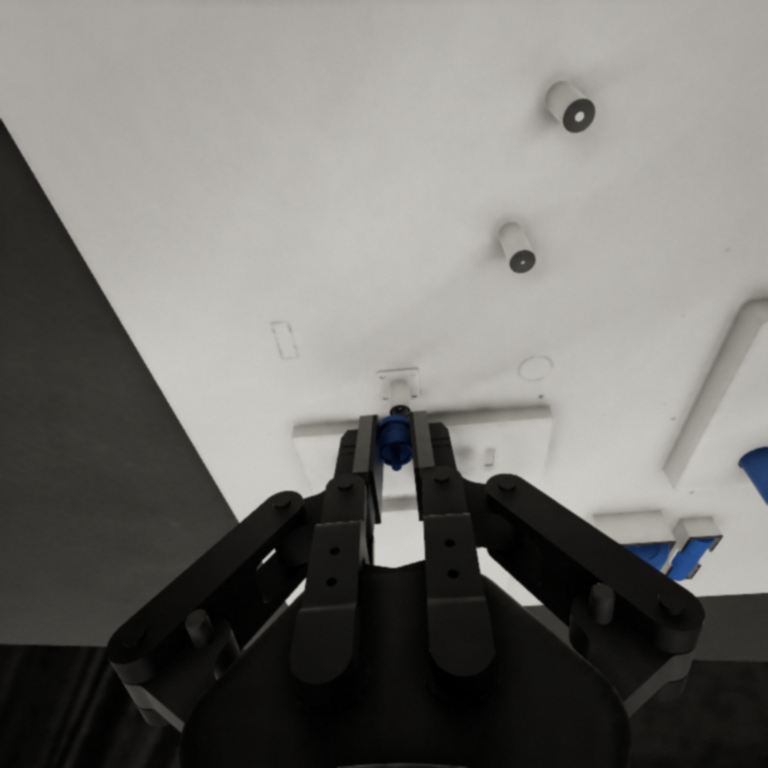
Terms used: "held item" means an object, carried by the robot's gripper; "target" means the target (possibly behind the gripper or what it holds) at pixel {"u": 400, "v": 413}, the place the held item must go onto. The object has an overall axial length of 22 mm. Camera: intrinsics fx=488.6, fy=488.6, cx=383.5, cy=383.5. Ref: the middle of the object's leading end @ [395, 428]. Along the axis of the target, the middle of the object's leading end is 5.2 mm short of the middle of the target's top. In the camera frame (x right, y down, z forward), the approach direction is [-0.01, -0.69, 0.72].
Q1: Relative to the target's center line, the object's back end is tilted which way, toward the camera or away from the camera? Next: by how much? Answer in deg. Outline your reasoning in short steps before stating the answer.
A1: Leading end at [395, 428]
20 mm back along its center line: [396, 463]
If it were straight, that would be at [397, 469]
The difference has a component of 5.1 px toward the camera
At about 1.66 px/mm, that's 5.1 / 1.66 = 3.1 mm
Its back end leans asin(3.1 / 20) = 9° that way, so its leading end points away from the camera
=> 9 degrees toward
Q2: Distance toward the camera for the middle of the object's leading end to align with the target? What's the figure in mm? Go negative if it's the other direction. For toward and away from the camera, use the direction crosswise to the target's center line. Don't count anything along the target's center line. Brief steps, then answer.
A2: Leading end at [395, 428], target at [400, 413]
Gap along the axis ≈ 5.2 mm
Pushed straight on, it lands at [395, 418]
Its miss has a component of 5.0 px away from the camera
Scale that way ≈ 1.69 px/mm
Offset = 5.0 / 1.69 = 3.0 mm
=> 3.0
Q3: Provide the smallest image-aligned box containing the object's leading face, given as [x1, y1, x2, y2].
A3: [377, 414, 413, 441]
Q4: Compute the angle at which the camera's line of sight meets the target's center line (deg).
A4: 47
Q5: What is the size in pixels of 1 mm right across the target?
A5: 2.5
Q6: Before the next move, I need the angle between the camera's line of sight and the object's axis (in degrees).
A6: 40
